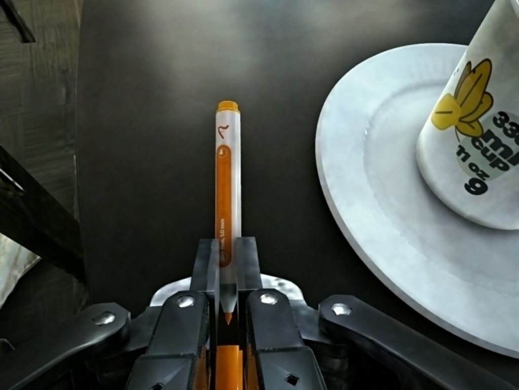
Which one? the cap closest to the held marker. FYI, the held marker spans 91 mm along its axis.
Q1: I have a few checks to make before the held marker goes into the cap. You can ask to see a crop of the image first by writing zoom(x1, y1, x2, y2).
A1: zoom(160, 250, 280, 370)
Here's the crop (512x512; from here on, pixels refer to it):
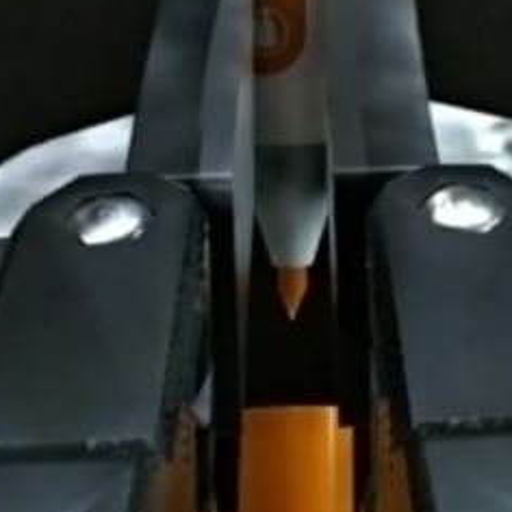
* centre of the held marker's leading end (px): [292, 321]
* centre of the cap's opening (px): [296, 410]
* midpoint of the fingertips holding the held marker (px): [291, 51]
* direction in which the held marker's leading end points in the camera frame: [0.02, 0.99, -0.16]
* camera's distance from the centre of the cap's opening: 14.7 cm
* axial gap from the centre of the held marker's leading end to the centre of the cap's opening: 6.9 mm
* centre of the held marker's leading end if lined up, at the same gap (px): [298, 331]
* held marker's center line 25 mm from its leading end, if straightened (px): [296, 53]
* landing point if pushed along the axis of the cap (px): [291, 404]

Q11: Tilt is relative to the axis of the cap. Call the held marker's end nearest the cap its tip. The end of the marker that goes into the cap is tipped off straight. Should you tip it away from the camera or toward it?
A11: toward

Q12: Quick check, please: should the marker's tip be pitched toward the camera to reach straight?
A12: Yes

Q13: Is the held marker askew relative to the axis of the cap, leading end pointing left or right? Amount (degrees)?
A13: right, 1°

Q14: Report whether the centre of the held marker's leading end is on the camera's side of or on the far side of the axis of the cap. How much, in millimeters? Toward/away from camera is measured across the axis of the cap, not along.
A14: Unclear from this view: somewhere between 14.0 mm to the camera's side and 2.0 mm to the camera's side. A closer look or another angle would help.
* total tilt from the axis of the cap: 18°
